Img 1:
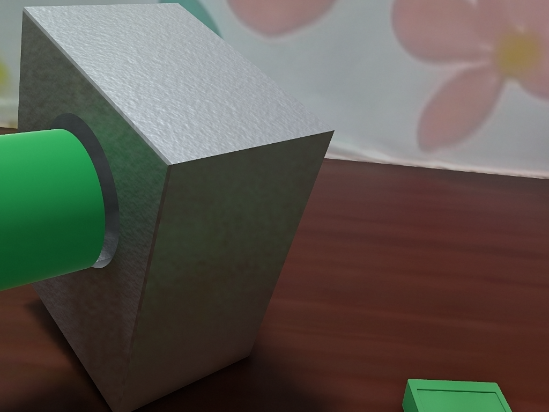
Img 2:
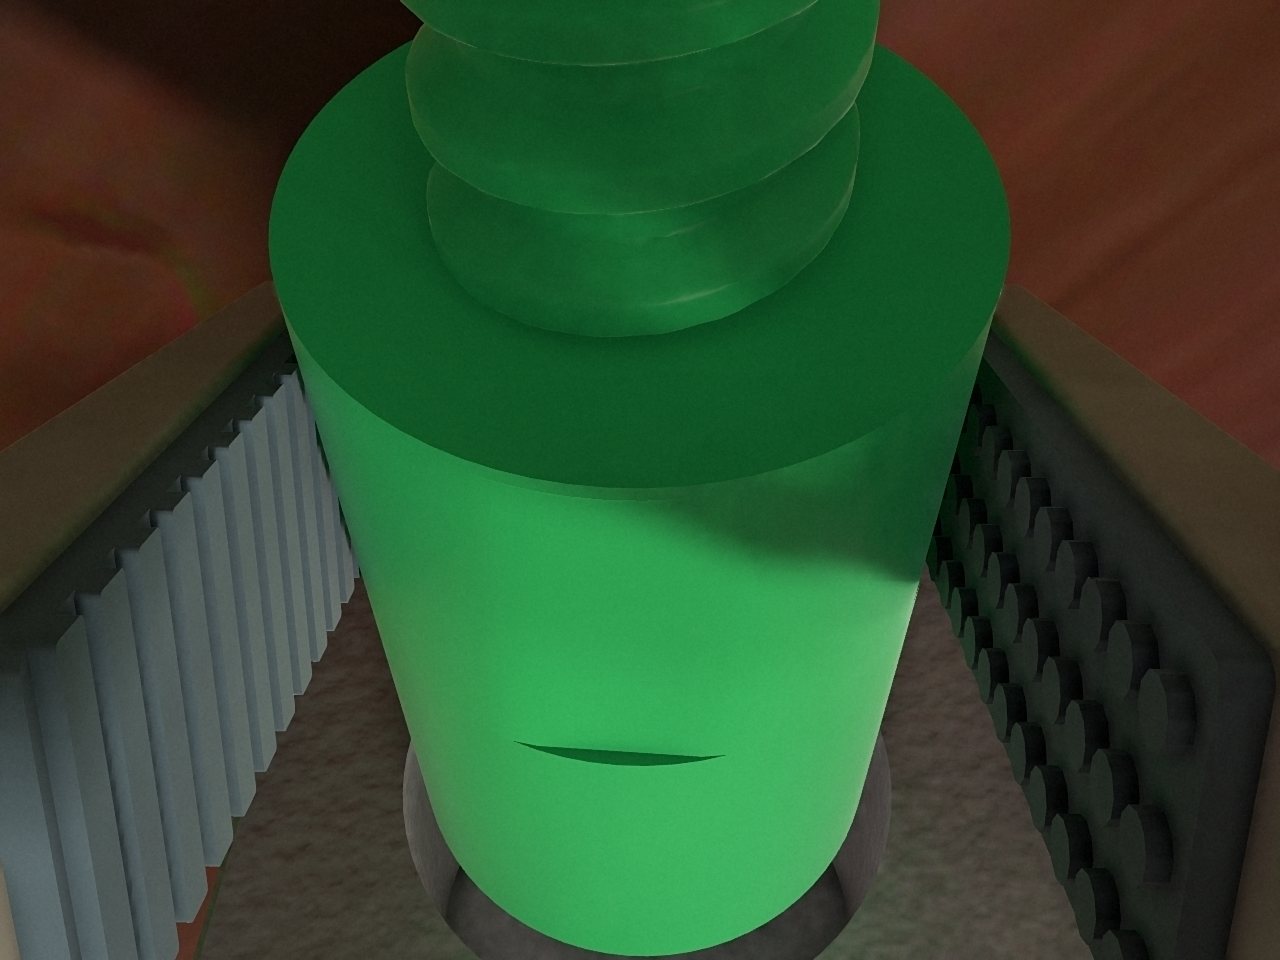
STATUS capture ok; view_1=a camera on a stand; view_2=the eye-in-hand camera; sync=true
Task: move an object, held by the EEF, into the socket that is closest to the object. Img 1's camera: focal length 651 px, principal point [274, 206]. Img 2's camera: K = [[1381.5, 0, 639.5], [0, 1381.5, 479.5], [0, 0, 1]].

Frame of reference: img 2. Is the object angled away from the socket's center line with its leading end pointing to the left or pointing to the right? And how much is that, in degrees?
0°

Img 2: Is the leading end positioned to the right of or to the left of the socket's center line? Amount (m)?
0.000 m

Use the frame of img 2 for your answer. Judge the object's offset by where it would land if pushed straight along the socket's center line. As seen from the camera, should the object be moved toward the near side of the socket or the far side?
near

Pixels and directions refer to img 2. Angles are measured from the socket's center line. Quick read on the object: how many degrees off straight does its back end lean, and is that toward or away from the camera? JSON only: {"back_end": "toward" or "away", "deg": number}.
{"back_end": "toward", "deg": 3}

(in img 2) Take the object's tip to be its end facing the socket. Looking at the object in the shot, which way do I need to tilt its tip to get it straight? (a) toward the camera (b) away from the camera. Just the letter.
a

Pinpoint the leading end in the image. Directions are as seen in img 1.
[69, 199]

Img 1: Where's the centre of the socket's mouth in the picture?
[79, 191]

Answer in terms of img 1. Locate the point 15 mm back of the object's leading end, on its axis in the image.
[19, 208]

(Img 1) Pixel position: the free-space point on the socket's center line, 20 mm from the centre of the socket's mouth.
[12, 206]

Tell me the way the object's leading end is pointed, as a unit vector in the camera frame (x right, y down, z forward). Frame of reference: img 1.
[0.73, -0.18, 0.66]

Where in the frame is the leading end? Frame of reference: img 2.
[644, 736]

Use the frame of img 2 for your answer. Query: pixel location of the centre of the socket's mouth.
[647, 771]

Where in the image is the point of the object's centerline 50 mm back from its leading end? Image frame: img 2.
[640, 392]

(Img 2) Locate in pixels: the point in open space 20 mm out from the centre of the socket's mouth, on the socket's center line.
[647, 657]

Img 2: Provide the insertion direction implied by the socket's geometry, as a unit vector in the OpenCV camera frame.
[0.00, 0.65, 0.76]

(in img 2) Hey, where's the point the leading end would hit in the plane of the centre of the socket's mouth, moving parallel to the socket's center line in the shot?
[644, 753]

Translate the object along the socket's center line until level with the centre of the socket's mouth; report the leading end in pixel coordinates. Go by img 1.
[79, 197]

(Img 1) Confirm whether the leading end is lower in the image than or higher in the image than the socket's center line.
Lower

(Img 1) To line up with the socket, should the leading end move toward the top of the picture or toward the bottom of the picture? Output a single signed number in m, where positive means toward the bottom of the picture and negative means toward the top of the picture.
-0.002

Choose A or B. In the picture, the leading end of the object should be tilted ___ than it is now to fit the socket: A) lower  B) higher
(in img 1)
B

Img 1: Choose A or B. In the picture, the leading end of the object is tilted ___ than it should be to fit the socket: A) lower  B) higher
A
